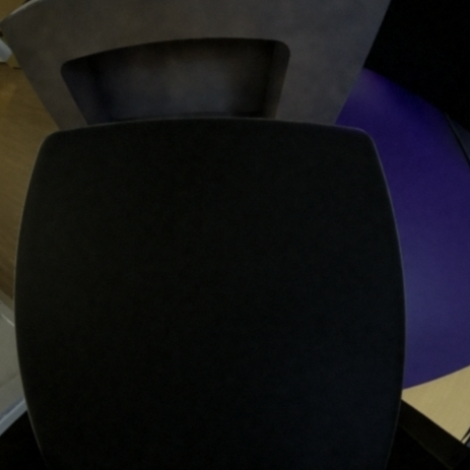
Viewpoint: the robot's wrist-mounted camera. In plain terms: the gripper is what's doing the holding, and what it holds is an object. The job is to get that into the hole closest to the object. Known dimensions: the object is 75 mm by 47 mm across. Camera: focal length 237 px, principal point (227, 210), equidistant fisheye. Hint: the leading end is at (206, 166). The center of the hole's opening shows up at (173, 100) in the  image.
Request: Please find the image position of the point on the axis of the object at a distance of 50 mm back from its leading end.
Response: (211, 362)
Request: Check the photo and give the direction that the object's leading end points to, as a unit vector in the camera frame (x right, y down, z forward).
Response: [-0.04, -0.95, 0.31]
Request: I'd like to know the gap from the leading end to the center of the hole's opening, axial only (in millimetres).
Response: 31.1 mm
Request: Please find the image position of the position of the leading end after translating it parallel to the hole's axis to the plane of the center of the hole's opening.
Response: (207, 95)
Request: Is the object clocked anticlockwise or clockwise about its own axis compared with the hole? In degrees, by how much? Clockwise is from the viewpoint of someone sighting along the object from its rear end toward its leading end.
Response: Clockwise, 2°
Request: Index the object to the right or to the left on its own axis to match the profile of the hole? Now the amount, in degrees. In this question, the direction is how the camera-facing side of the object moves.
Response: Left, 2°
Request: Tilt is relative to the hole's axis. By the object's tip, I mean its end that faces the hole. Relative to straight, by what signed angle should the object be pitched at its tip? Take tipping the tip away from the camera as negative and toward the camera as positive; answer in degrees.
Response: -7°
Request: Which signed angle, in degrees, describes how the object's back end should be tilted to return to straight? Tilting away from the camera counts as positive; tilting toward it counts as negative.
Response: -7°
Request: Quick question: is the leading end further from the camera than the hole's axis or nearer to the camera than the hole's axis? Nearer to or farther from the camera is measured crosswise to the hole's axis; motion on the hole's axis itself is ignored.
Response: Nearer
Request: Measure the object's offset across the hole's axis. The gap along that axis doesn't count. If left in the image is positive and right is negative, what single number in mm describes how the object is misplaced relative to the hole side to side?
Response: -11.7 mm
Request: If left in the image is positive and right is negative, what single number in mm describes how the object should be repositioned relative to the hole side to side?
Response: +11.7 mm
